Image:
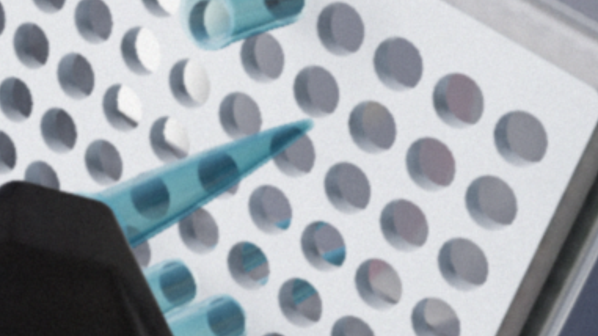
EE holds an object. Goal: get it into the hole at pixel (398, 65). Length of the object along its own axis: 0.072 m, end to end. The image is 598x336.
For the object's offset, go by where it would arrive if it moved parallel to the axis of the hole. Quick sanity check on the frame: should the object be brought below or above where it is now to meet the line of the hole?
Above
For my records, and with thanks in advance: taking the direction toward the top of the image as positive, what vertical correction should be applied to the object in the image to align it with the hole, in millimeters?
+3.6 mm
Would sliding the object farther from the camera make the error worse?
Yes
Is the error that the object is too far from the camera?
Yes
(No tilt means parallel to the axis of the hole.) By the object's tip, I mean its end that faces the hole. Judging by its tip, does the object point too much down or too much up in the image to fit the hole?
up
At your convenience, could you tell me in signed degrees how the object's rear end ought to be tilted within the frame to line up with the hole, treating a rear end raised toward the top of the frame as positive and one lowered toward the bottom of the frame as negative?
+3°
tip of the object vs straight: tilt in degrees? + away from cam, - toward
+7°
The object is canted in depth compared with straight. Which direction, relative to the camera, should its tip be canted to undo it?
Toward the camera
